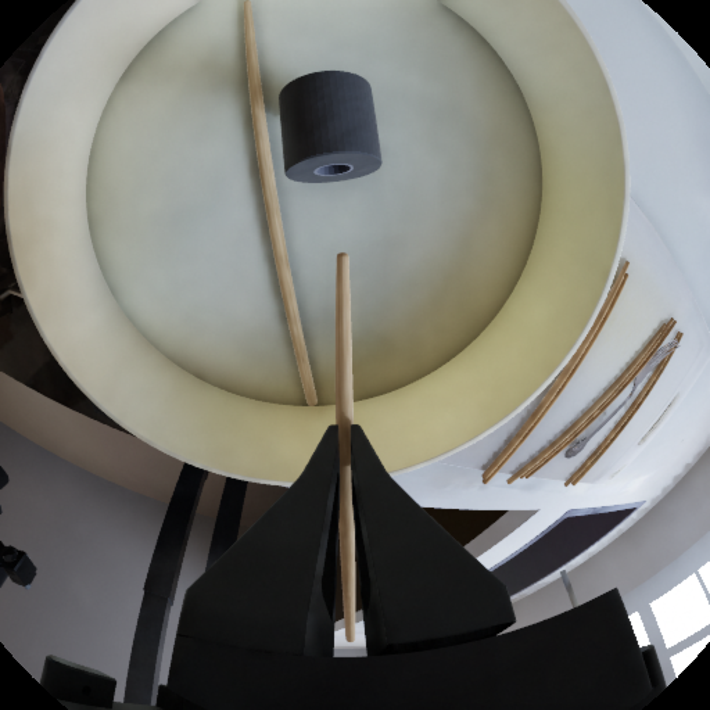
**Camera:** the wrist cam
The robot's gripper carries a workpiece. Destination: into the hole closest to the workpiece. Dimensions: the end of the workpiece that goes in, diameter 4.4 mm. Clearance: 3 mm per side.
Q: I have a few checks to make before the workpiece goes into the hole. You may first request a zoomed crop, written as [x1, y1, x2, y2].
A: [230, 160, 460, 390]
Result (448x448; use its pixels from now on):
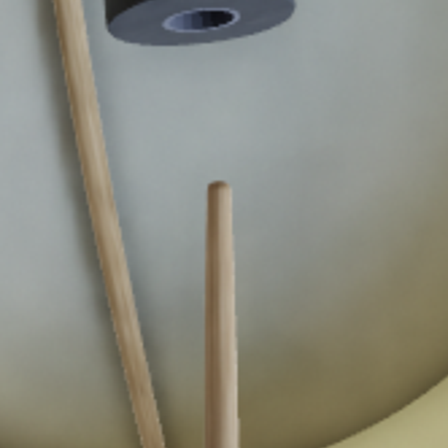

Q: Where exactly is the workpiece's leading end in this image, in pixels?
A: (218, 180)

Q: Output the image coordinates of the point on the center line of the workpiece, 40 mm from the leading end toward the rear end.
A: (221, 428)

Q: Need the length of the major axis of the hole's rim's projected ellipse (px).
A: 66 px

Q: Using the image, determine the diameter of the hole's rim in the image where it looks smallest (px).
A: 19 px

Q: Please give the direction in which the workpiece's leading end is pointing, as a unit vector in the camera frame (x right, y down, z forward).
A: [0.00, -0.96, -0.28]

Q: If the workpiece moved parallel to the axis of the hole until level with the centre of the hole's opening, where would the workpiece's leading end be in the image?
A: (200, 16)

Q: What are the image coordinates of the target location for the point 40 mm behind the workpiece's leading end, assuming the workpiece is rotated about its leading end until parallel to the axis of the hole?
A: (246, 427)

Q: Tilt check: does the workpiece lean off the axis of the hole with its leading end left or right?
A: right

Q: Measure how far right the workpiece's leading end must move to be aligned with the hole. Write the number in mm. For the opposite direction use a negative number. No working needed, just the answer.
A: 0

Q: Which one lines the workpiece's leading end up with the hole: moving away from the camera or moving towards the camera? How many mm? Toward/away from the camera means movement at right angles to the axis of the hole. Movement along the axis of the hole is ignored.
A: away, 2 mm
